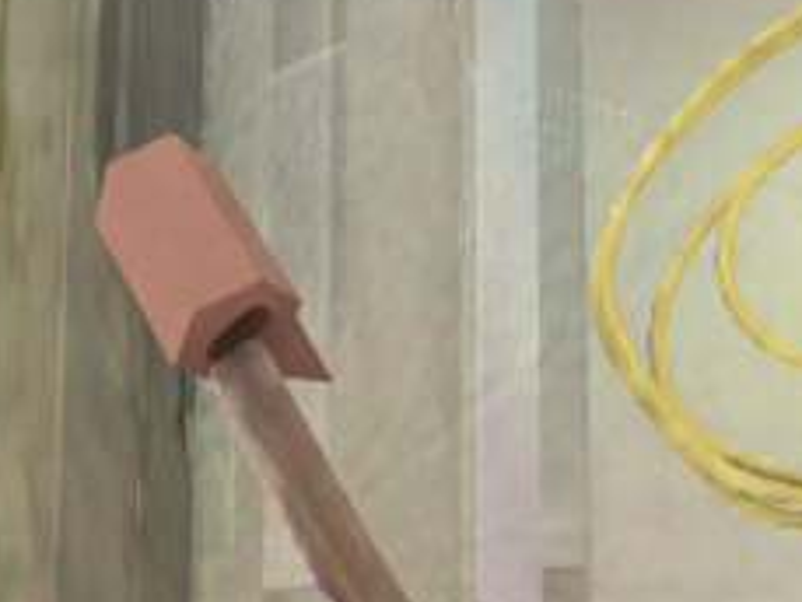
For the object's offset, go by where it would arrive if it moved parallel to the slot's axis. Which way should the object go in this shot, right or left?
It should go right.

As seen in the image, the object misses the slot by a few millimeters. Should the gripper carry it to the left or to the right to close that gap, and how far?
To the right, 2.9 mm

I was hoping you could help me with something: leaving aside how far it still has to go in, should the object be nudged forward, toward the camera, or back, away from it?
forward

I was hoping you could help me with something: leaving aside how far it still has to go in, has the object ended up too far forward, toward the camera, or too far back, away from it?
back

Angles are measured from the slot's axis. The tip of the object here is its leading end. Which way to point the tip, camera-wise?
Away from the camera.
